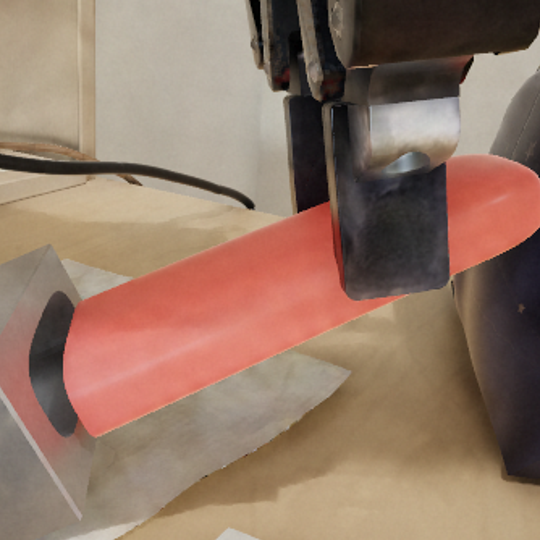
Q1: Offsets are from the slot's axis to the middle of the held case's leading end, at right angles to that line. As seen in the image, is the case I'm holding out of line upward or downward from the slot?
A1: downward

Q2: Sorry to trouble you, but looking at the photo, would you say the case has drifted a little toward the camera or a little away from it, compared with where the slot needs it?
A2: away

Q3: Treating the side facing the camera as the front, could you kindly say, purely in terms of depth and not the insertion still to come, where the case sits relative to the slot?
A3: Behind it
